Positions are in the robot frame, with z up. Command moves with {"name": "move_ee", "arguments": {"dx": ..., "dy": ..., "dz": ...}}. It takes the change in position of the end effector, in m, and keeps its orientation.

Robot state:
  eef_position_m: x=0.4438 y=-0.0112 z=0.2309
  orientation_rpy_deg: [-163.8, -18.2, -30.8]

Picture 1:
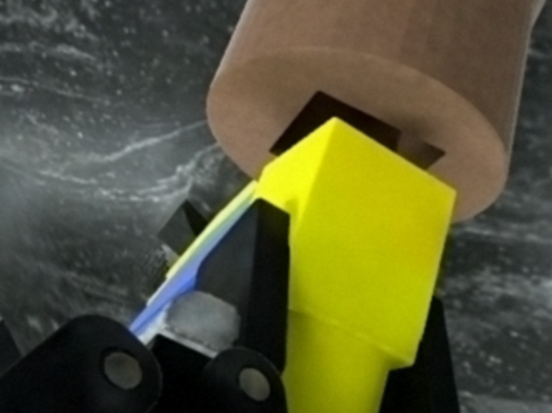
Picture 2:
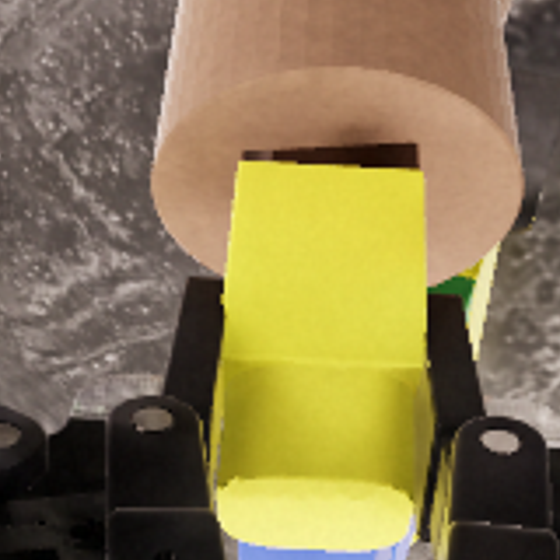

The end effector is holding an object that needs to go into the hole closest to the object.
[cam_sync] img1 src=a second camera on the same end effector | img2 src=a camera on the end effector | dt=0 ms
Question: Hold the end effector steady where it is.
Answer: {"name": "move_ee", "arguments": {"dx": 0.0000, "dy": 0.0000, "dz": 0.0000}}
